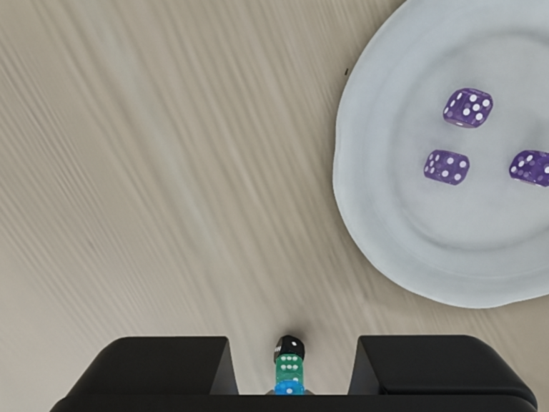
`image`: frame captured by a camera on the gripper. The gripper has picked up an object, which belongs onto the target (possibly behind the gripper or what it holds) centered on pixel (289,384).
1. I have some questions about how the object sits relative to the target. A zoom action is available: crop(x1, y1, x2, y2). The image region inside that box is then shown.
crop(220, 312, 320, 412)
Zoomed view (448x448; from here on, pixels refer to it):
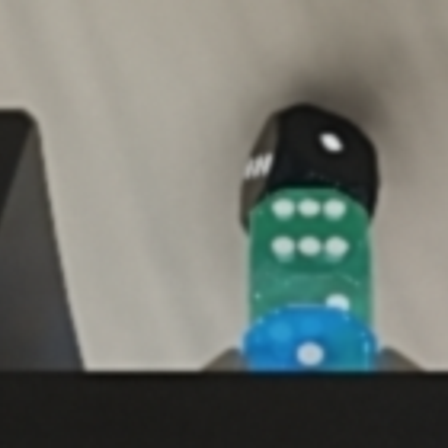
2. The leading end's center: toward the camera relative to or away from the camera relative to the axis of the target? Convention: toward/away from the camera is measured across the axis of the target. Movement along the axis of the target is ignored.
toward
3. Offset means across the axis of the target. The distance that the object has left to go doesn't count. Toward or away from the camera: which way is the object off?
Toward the camera
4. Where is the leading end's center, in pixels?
x=309, y=354
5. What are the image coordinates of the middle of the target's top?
x=311, y=326
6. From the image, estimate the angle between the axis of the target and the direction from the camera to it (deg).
44°
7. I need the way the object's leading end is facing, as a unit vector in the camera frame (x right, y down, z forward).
[0.03, -0.22, 0.97]
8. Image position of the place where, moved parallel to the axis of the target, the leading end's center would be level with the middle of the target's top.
x=308, y=313
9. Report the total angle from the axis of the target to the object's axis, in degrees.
0°
